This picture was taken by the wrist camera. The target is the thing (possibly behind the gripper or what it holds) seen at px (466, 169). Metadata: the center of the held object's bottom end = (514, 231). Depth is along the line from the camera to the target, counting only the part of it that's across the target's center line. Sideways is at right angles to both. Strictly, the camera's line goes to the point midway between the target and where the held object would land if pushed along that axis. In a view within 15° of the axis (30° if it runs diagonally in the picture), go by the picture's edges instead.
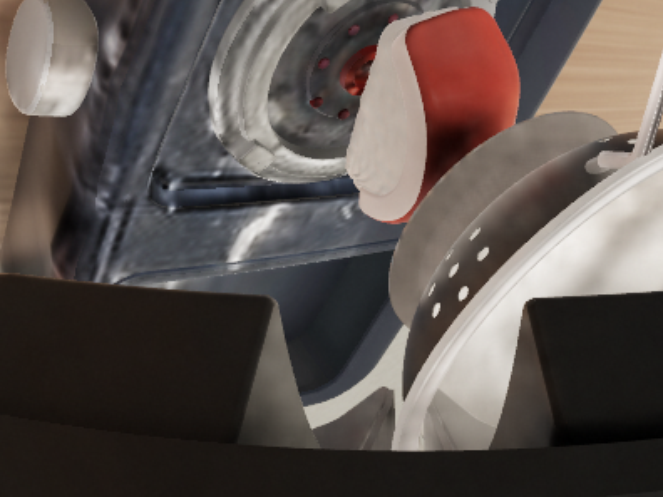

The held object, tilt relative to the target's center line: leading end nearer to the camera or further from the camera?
further
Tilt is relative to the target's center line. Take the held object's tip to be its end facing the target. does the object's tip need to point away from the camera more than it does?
no
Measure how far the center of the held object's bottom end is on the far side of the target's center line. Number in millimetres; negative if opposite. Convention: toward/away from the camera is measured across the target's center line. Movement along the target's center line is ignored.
-4
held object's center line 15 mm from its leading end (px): (556, 275)
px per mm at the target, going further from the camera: 2.1
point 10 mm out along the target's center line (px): (493, 197)
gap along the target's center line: 21 mm
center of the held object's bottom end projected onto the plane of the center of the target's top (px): (454, 169)
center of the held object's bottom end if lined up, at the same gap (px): (525, 230)
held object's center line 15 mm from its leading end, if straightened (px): (560, 279)
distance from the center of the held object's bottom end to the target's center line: 4 mm
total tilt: 11.4°
